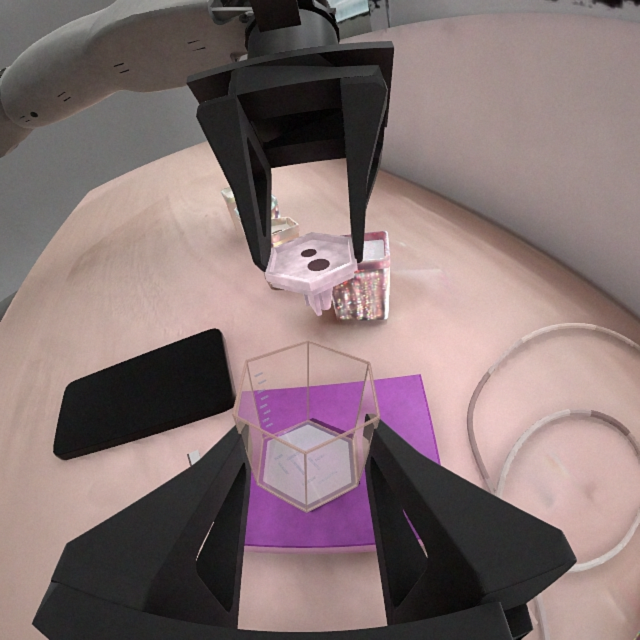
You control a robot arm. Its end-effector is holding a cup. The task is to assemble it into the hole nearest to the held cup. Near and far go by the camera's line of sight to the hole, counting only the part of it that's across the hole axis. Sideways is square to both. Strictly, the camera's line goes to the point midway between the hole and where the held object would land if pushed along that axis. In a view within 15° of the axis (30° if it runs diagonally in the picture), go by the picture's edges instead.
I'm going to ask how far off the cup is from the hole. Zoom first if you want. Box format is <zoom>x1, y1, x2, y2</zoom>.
<zoom>190, 300, 440, 550</zoom>
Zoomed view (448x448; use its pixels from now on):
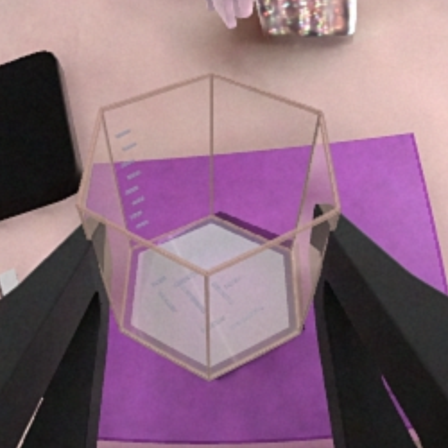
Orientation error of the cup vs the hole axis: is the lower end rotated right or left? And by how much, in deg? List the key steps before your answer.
Lower end at (210, 292)
30 mm back along its center line: (209, 207)
If it were straight, that would be at (179, 229)
The difference has a component of 37.1 px right
At about 5.49 px/mm, that's 37.1 / 5.49 = 6.8 mm
Its tail end leans asin(6.8 / 30) = 13° that way, so its lower end points left
Final answer: 13 deg left
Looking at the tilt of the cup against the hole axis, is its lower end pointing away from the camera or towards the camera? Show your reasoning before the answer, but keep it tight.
Lower end at (210, 292)
30 mm back along its center line: (209, 207)
If it were straight, that would be at (179, 229)
The difference has a component of 10.5 px away from the camera
At about 4.63 px/mm, that's 10.5 / 4.63 = 2.3 mm
Its tail end leans asin(2.3 / 30) = 4° that way, so its lower end points towards the camera
Final answer: Towards
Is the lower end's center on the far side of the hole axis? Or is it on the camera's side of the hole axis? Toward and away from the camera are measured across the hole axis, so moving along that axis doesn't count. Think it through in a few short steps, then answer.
Lower end at (210, 292), hole at (219, 290)
Gap along the axis ≈ 11.9 mm
Pushed straight in, it lands at (220, 310)
Its miss has a component of 18.4 px towards the camera
Scale that way ≈ 3.73 px/mm
Offset = 18.4 / 3.73 = 4.9 mm
Final answer: Camera's side
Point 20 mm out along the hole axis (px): (203, 256)
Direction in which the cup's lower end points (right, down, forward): [-0.02, 0.83, 0.55]
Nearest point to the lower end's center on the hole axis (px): (210, 271)
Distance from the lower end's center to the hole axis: 5.3 mm
